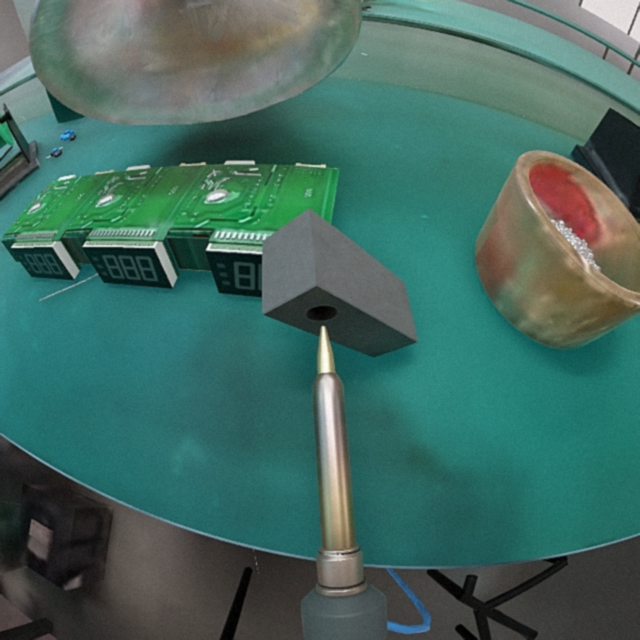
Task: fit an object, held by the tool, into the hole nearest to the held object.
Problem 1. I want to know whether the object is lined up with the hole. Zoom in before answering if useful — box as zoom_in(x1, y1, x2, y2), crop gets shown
zoom_in(210, 250, 380, 420)
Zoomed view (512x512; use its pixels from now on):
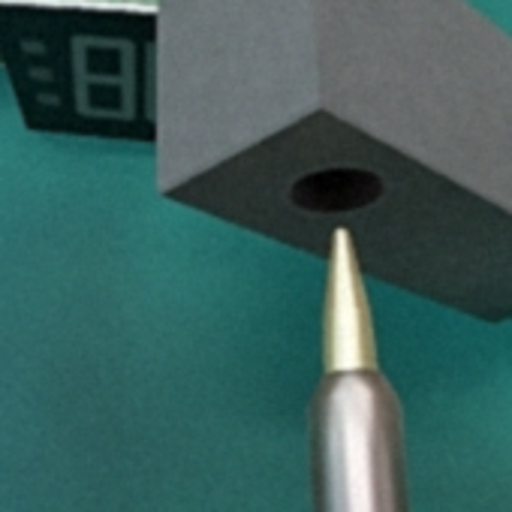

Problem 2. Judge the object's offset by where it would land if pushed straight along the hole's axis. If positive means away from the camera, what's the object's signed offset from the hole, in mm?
-4.9 mm

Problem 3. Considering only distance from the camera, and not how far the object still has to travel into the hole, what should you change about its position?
Move it farther from the camera

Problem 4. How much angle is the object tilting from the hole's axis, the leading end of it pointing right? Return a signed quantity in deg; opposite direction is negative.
+1

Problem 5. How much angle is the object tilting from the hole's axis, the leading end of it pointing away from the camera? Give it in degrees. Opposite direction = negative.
+1
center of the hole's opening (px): [336, 191]
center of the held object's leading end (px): [340, 228]
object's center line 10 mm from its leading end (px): [348, 334]
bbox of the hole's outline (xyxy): [288, 168, 384, 212]
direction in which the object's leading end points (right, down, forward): [-0.06, -0.89, 0.45]
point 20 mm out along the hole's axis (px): [356, 393]
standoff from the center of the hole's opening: 6.2 mm
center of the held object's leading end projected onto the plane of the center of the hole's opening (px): [334, 166]
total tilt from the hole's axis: 1°
